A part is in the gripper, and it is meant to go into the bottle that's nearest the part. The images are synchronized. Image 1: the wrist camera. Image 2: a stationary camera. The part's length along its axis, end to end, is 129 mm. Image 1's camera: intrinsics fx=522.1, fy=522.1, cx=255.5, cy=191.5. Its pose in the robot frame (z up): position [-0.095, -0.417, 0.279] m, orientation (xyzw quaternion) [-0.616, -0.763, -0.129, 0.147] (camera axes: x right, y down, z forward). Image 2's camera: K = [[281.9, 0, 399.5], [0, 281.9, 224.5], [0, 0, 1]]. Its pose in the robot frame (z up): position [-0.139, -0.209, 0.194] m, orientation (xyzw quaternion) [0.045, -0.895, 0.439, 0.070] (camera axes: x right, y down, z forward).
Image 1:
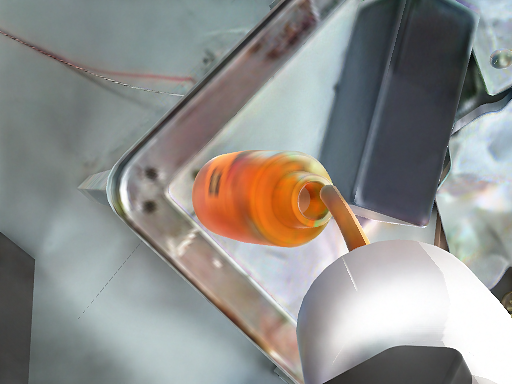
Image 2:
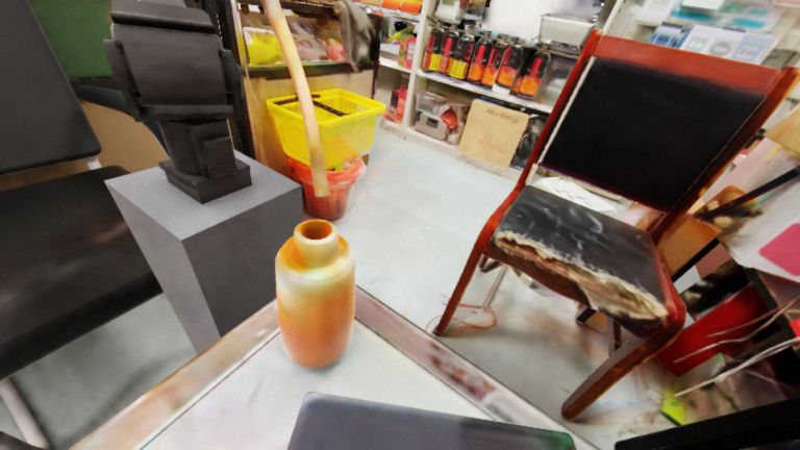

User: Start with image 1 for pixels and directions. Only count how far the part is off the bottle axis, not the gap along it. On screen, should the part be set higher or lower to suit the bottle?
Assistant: lower
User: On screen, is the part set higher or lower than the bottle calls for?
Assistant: higher
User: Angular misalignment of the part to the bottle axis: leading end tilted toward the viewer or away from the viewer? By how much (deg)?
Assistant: Away, 21 degrees
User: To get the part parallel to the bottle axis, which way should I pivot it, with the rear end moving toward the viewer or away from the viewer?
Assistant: Away
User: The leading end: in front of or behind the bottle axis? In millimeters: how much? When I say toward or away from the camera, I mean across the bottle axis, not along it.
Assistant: In front, 4 mm
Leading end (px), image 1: (328, 193)
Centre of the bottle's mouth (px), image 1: (314, 200)
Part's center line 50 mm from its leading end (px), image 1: (356, 244)
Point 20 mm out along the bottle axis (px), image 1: (342, 202)
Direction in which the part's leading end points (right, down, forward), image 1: [-0.01, -0.27, 0.96]
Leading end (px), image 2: (323, 196)
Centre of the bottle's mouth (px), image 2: (316, 230)
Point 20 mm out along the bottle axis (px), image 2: (315, 196)
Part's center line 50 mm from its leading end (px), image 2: (292, 81)
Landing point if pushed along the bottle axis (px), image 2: (323, 225)
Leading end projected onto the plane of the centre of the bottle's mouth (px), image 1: (305, 192)
